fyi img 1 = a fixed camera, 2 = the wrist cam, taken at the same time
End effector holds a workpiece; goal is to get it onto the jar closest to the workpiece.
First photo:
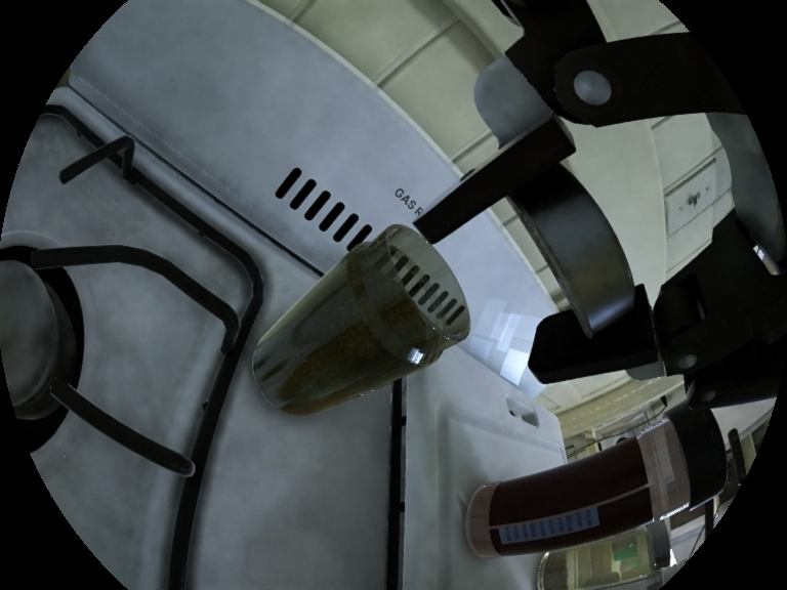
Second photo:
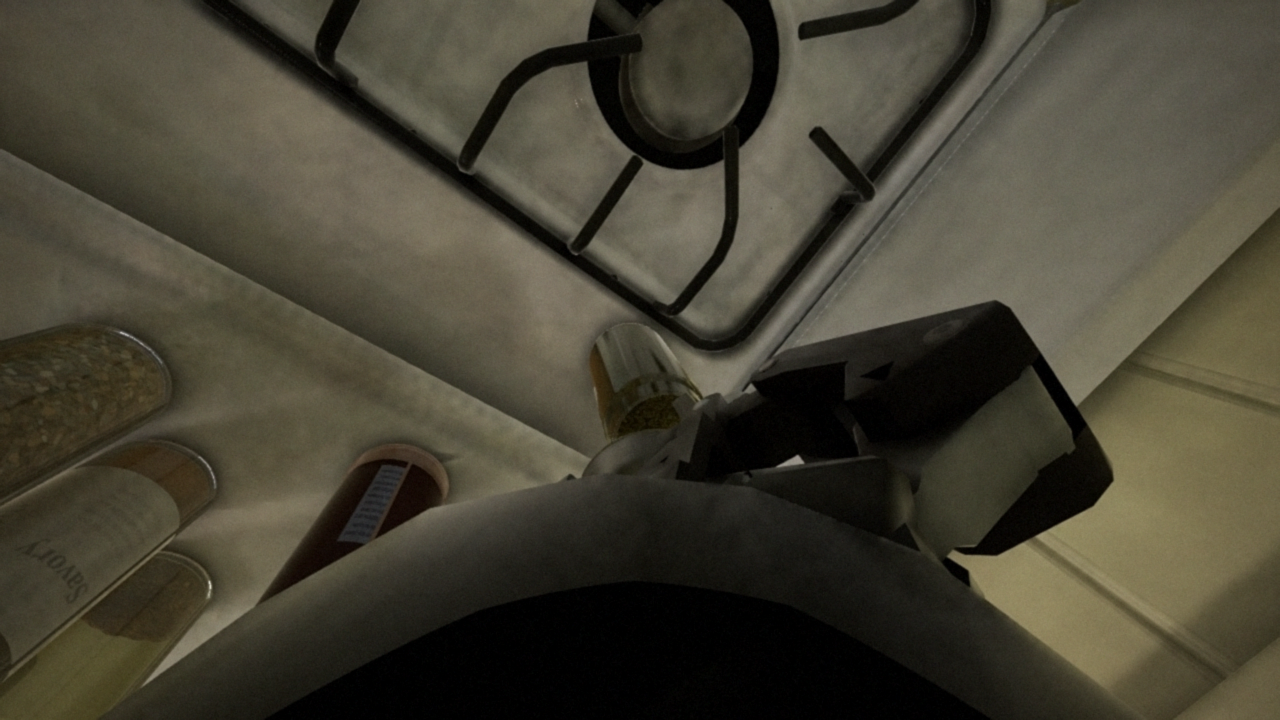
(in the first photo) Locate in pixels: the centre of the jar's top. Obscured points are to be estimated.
[433, 278]

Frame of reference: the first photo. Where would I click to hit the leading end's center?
[545, 258]

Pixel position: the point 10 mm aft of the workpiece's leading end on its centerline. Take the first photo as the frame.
[577, 237]

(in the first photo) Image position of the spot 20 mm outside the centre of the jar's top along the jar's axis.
[489, 241]

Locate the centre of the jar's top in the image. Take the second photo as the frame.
[663, 437]

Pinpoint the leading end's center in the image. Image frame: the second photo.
[648, 488]

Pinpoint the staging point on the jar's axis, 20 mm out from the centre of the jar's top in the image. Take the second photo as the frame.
[676, 466]

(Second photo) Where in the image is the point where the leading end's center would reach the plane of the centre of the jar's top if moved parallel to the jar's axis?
[633, 439]

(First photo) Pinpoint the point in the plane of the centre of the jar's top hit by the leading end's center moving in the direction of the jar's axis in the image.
[450, 314]

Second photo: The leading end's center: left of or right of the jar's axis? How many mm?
11.4 mm left

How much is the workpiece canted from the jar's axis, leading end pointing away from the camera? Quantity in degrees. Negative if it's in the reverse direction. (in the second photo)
-0.7

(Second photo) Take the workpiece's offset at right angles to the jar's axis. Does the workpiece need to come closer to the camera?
No.
